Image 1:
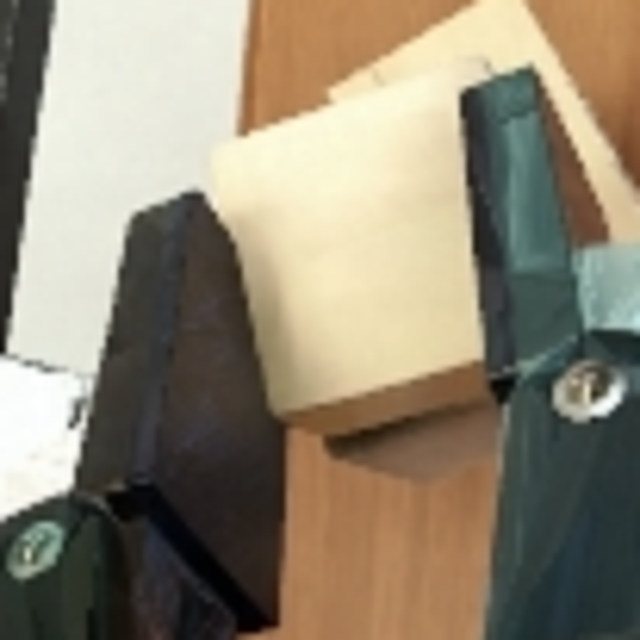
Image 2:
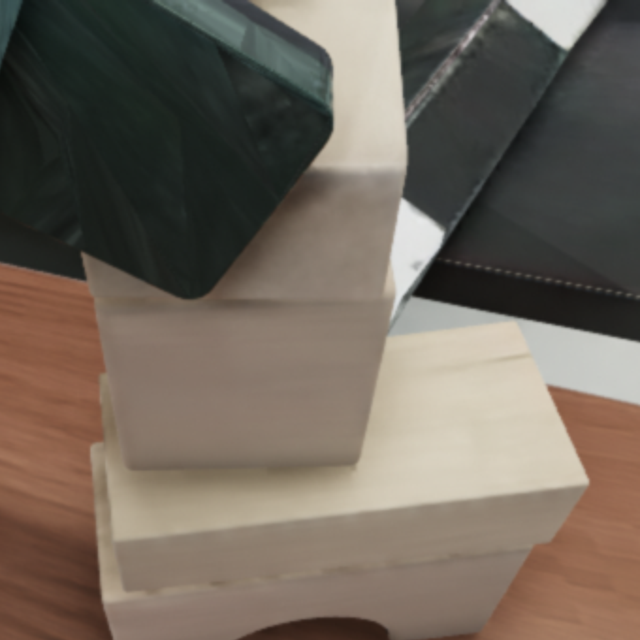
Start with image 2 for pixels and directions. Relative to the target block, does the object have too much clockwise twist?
Yes.

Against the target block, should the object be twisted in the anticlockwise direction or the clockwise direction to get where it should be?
anticlockwise

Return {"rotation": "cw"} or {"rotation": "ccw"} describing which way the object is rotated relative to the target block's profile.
{"rotation": "cw"}
